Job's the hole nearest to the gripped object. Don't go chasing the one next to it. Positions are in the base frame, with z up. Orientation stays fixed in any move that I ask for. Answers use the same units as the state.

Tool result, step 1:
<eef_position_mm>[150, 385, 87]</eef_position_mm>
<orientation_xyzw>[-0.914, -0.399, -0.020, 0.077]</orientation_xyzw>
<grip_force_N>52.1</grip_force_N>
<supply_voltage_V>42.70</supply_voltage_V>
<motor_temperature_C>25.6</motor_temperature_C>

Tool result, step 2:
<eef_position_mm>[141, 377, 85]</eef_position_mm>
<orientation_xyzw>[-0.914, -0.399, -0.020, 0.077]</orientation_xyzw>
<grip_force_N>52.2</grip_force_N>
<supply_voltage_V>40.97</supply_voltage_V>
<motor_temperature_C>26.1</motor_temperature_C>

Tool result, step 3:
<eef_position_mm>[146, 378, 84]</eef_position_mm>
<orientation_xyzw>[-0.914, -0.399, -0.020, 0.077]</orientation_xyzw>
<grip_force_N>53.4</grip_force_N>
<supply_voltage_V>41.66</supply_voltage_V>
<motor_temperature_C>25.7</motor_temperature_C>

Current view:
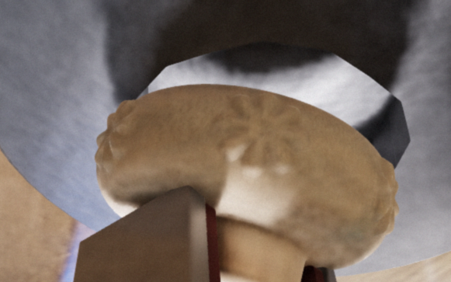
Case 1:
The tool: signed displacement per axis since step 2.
[5, 1, -1]
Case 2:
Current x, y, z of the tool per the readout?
[146, 378, 84]
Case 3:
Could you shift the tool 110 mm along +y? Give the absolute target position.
[146, 488, 84]
